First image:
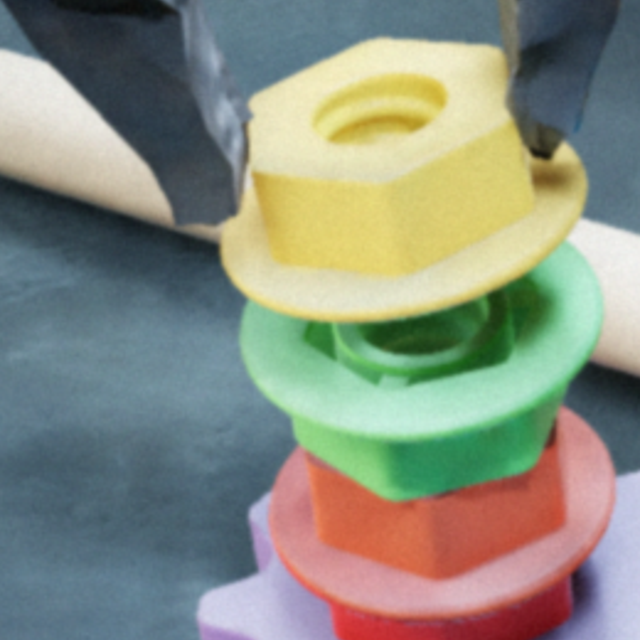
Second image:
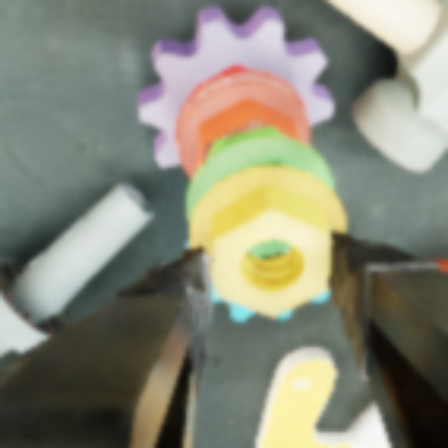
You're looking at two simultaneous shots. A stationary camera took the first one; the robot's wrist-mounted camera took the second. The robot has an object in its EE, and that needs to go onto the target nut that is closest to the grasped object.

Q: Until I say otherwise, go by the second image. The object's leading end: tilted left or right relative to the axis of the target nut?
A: Right
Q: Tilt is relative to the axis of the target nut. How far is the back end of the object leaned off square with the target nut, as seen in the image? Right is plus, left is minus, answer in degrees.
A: -4°
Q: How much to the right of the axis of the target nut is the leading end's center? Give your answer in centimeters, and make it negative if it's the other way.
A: -0.04
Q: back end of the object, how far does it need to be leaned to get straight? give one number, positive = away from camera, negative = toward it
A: +8°
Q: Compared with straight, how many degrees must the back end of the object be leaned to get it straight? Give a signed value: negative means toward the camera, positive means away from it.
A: +8°
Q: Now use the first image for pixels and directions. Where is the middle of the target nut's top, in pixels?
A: [420, 309]
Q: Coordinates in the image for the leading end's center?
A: [405, 222]
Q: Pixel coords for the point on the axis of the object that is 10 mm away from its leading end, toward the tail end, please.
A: [383, 130]
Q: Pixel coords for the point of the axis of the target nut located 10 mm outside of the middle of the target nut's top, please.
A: [409, 226]
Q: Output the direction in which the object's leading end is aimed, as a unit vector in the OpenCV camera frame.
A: [0.18, 0.83, 0.52]
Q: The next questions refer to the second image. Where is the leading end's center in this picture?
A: [267, 233]
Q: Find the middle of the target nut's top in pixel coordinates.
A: [260, 202]
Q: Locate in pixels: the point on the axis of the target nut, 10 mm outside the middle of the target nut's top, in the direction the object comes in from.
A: [268, 230]
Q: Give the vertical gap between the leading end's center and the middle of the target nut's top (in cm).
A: 1.08
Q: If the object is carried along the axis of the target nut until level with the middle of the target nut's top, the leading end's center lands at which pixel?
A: [259, 204]
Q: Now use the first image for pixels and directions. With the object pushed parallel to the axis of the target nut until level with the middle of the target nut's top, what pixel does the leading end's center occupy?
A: [417, 312]
